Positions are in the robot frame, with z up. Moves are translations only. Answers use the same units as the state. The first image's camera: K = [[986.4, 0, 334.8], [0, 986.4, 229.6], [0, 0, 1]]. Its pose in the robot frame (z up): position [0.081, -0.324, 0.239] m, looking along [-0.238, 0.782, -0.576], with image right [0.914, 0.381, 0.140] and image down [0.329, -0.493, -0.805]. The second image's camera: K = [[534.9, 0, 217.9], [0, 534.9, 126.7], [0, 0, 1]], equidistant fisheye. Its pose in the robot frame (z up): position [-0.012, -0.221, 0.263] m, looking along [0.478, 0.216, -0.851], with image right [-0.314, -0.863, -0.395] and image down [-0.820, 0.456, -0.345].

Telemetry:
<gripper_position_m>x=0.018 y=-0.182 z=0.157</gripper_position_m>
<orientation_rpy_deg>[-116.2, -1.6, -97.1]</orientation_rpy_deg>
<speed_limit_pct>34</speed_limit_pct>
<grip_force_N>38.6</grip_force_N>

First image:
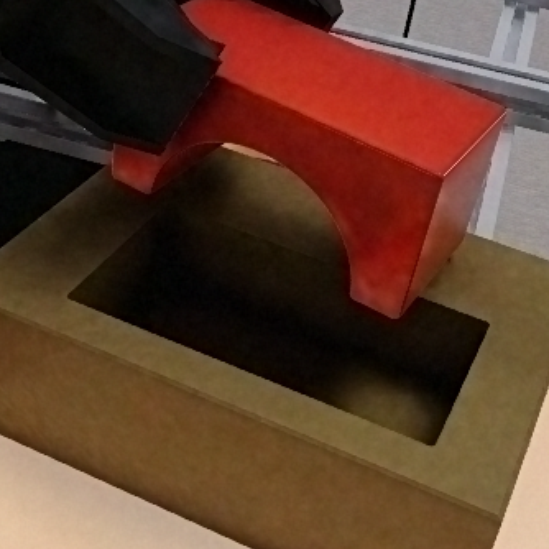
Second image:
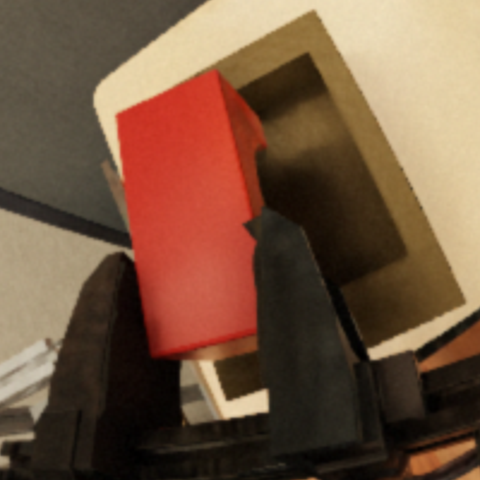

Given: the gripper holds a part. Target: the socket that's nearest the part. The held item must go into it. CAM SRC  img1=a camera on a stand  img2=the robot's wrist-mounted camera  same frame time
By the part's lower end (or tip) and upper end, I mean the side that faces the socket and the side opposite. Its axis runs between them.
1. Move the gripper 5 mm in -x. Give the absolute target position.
x=0.013 y=-0.182 z=0.157
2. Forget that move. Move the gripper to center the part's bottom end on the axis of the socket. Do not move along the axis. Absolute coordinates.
x=0.028 y=-0.204 z=0.157
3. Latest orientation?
[-116.2, -1.6, -97.1]
